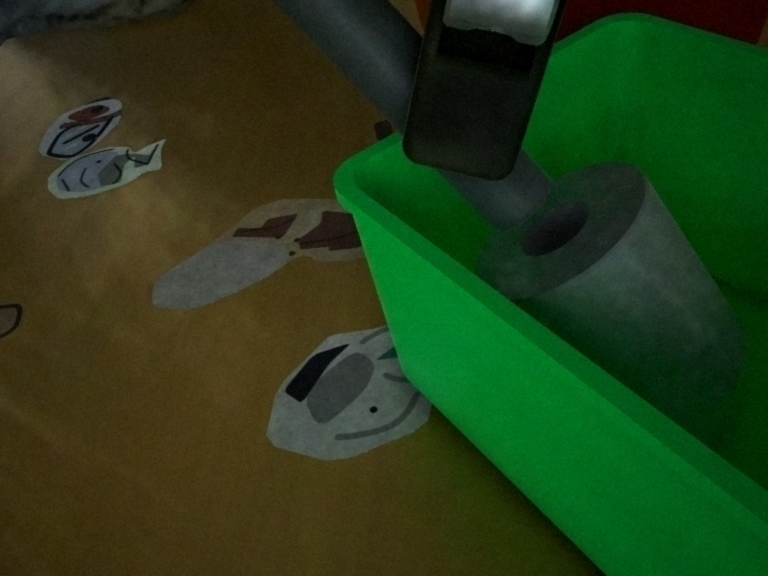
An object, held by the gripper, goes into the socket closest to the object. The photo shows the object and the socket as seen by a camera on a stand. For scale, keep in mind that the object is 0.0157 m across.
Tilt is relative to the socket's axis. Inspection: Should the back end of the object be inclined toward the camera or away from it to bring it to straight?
The back end should be inclined 5° toward the camera.
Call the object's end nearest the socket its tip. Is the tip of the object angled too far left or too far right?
Too far right
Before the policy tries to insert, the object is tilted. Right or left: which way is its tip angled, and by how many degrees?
Right, 5 degrees
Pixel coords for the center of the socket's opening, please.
(553, 228)
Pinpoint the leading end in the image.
(524, 207)
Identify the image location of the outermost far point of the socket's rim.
(542, 214)
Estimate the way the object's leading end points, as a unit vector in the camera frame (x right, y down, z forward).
[0.70, 0.65, 0.29]
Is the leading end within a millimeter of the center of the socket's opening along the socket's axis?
No
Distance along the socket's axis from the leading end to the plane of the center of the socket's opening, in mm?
8.3 mm
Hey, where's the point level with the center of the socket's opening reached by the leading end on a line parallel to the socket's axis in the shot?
(545, 234)
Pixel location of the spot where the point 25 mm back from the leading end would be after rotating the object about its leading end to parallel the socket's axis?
(455, 117)
